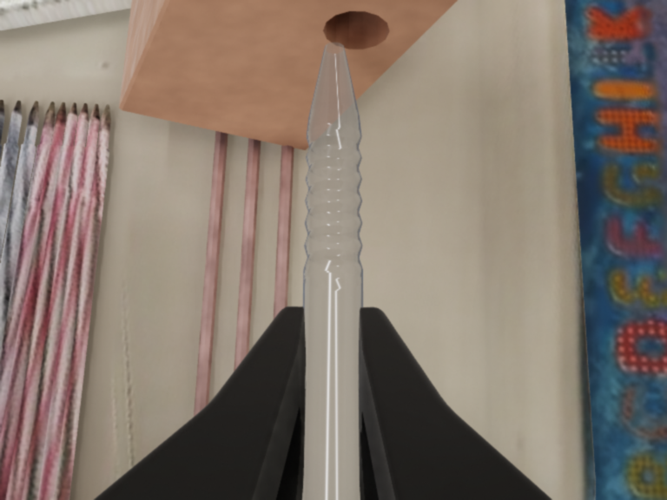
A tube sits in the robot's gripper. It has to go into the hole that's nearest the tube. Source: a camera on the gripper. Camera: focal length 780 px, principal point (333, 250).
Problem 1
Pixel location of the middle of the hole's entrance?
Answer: (356, 31)
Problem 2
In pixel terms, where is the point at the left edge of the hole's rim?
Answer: (323, 30)
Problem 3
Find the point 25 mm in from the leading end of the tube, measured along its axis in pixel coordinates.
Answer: (333, 173)
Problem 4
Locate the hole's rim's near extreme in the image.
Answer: (357, 10)
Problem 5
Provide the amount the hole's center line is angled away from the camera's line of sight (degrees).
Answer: 56
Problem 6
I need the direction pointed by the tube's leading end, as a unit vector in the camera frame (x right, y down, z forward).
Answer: [0.00, -0.94, 0.34]
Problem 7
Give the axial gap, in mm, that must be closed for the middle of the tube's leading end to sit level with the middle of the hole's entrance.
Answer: 2.5 mm
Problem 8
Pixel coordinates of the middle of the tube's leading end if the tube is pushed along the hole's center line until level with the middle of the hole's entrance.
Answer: (334, 35)
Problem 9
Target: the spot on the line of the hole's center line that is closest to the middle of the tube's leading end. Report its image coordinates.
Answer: (356, 43)
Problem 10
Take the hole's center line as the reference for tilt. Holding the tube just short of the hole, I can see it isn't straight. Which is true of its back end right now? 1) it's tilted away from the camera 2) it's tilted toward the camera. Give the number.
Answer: 2
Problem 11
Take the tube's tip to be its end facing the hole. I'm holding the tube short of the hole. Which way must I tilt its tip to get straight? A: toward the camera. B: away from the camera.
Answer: A
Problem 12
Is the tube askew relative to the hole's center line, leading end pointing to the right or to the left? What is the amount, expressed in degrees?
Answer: 1 degree left
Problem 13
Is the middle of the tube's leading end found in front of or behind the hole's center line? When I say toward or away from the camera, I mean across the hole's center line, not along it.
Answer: behind
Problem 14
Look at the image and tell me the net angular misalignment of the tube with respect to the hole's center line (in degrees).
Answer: 2
